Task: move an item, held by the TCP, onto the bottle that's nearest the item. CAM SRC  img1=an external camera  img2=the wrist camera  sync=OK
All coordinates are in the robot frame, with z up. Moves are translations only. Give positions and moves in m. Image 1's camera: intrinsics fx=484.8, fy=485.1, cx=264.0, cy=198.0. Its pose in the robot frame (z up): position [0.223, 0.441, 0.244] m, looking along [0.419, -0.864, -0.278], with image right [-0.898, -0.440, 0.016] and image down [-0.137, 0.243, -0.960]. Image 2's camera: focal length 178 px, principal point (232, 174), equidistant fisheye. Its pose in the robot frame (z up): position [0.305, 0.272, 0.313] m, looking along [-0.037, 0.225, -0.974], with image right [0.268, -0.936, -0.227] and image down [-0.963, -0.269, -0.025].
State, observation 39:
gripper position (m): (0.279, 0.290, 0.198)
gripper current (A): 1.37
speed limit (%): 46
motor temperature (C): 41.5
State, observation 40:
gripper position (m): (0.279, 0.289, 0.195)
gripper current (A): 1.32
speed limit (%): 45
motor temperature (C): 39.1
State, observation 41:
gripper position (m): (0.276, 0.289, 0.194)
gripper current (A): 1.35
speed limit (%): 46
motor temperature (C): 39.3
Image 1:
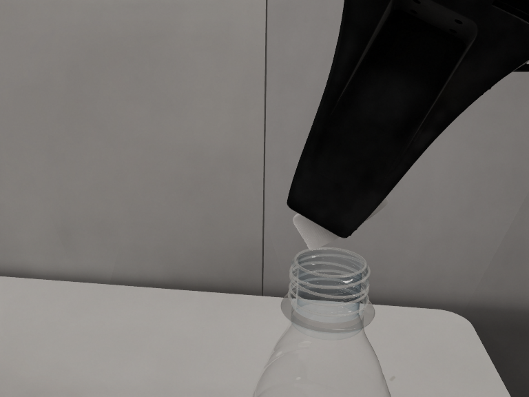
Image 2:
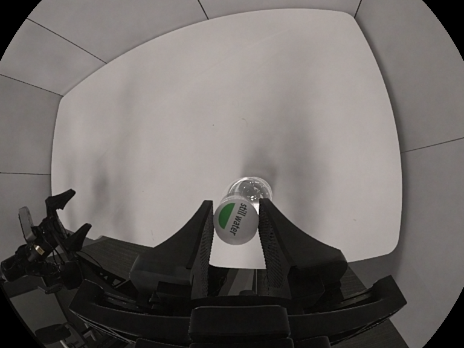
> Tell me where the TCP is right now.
(0.276, 0.289, 0.194)
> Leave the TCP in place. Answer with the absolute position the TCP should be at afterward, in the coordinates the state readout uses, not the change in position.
(0.276, 0.289, 0.194)
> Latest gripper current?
1.35 A
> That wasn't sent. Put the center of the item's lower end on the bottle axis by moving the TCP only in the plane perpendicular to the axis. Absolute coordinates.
(0.280, 0.296, 0.194)
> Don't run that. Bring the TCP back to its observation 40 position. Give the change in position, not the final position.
(0.003, 0.000, 0.001)
